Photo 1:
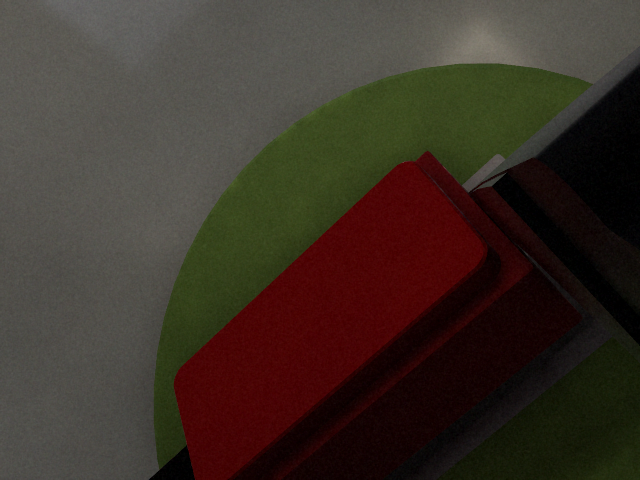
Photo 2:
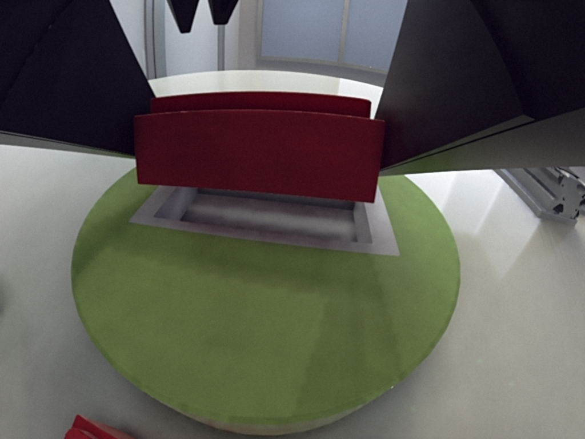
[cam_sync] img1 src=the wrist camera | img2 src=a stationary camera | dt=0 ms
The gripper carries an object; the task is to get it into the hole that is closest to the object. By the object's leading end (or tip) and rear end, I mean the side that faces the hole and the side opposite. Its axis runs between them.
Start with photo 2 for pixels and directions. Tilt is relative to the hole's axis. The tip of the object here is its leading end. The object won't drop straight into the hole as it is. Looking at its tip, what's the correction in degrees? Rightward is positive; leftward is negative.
+2°
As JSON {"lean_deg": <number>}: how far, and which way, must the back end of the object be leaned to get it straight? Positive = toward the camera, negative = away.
{"lean_deg": 17}
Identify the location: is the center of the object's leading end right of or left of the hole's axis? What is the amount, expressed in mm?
left, 3 mm
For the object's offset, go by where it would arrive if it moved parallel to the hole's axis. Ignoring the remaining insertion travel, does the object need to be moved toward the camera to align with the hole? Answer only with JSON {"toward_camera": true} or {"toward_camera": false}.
{"toward_camera": false}
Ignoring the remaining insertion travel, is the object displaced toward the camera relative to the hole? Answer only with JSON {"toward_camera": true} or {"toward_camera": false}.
{"toward_camera": true}
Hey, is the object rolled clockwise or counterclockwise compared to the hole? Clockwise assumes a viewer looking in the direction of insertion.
clockwise
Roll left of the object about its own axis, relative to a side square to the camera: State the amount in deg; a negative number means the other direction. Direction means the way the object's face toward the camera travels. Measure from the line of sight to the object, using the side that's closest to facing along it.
14
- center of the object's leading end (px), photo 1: (389, 370)
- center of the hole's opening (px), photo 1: (408, 360)
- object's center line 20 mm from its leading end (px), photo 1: (321, 332)
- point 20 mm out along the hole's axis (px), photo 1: (366, 345)
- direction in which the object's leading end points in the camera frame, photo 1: [0.61, 0.44, 0.66]
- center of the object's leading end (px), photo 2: (256, 177)
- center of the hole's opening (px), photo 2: (265, 197)
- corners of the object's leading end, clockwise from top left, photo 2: (136, 184), (188, 164), (357, 176), (374, 204)
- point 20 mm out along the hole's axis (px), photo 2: (266, 137)
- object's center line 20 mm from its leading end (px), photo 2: (259, 109)
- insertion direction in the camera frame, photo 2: [-0.07, 0.78, 0.62]
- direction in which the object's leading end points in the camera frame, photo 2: [-0.06, 0.93, 0.37]
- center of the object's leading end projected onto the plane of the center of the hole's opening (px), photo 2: (256, 199)
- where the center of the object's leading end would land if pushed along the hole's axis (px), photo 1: (404, 375)
